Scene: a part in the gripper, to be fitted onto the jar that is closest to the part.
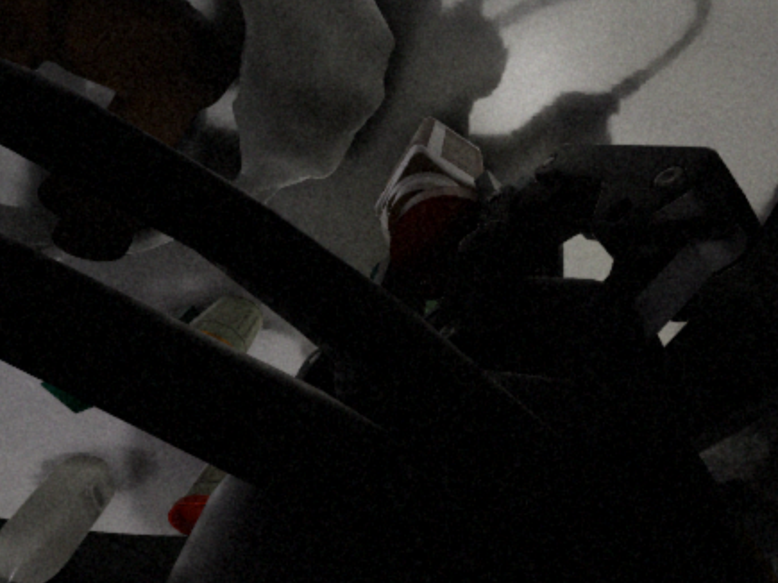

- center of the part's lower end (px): (448, 238)

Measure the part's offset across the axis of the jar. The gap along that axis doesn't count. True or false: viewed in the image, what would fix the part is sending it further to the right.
False
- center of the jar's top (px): (425, 225)

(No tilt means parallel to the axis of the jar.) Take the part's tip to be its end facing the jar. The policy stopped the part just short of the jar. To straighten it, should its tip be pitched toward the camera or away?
Its tip should be pitched toward the camera.

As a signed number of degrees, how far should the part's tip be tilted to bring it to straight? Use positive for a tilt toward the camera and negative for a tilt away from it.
+4°
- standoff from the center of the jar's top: 10.7 mm
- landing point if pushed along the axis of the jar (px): (448, 227)
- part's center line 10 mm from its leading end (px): (447, 247)
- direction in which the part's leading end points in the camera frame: [-0.05, -0.38, 0.92]
